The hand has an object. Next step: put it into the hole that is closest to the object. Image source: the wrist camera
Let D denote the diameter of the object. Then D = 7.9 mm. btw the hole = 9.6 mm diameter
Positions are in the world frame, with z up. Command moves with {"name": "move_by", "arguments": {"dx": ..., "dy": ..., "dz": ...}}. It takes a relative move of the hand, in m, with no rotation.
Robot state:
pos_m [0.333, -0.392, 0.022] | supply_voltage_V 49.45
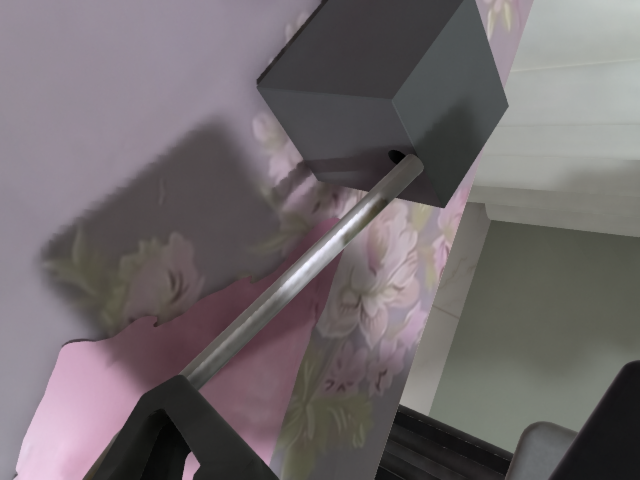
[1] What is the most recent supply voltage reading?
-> 49.45 V

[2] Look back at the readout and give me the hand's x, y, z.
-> [0.333, -0.392, 0.022]
